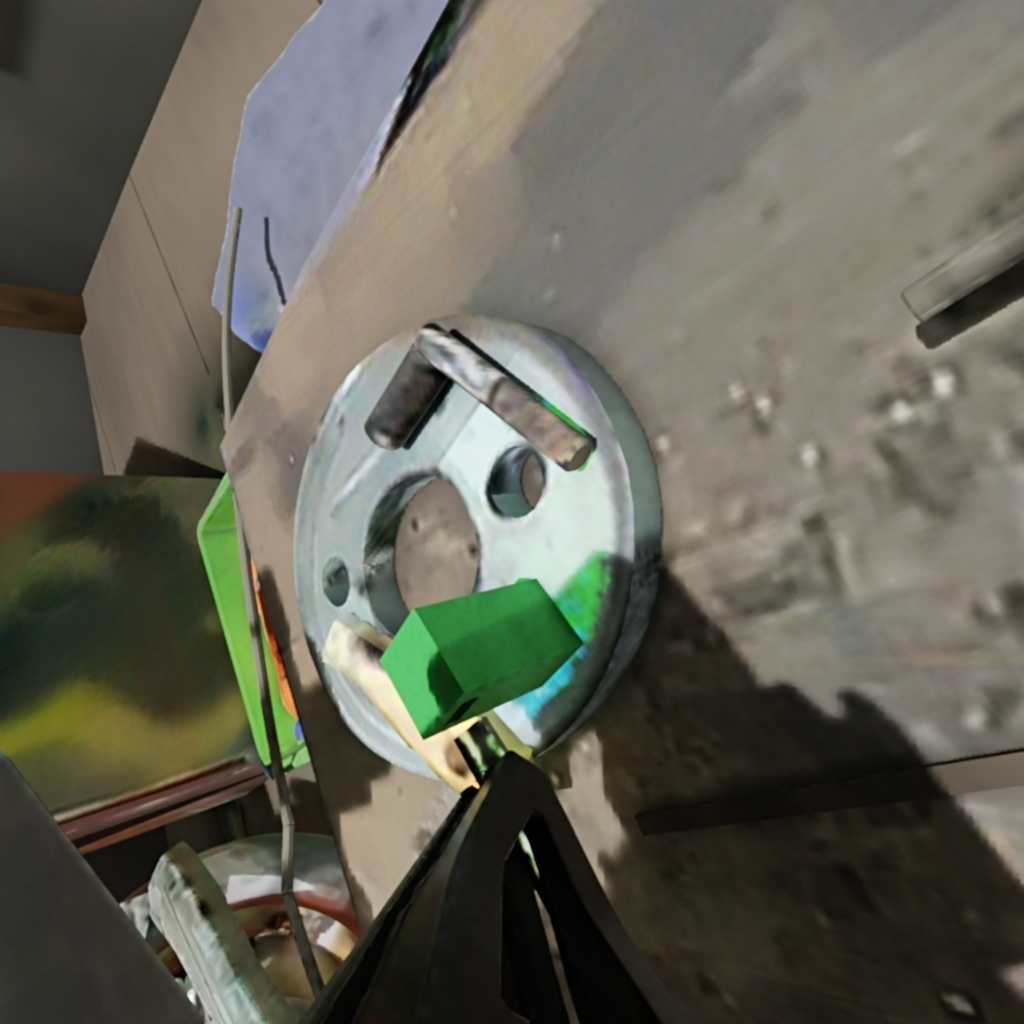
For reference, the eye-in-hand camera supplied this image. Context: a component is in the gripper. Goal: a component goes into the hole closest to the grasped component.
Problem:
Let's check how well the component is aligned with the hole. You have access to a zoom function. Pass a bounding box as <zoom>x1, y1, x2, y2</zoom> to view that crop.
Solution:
<zoom>420, 670, 530, 780</zoom>
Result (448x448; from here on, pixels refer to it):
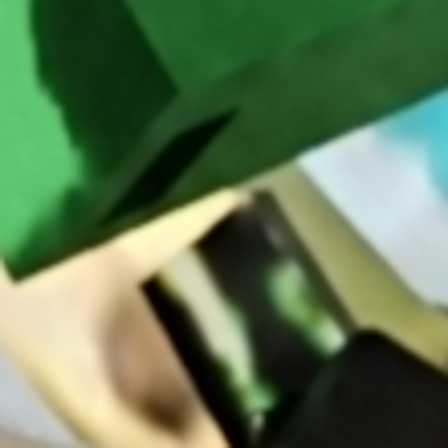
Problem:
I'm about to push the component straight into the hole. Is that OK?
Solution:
Not yet. Twist the component 28 degrees anticlockwise, as seen from its rear end. Then guide it straight in.
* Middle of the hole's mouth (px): (167, 169)
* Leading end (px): (203, 235)
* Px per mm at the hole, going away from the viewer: 3.7
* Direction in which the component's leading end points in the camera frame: [-0.55, -0.72, 0.43]
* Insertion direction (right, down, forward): [-0.54, -0.72, 0.43]
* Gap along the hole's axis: 4.5 mm
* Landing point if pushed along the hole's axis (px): (166, 172)
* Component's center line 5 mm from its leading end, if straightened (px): (245, 307)
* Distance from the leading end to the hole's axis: 0.6 mm
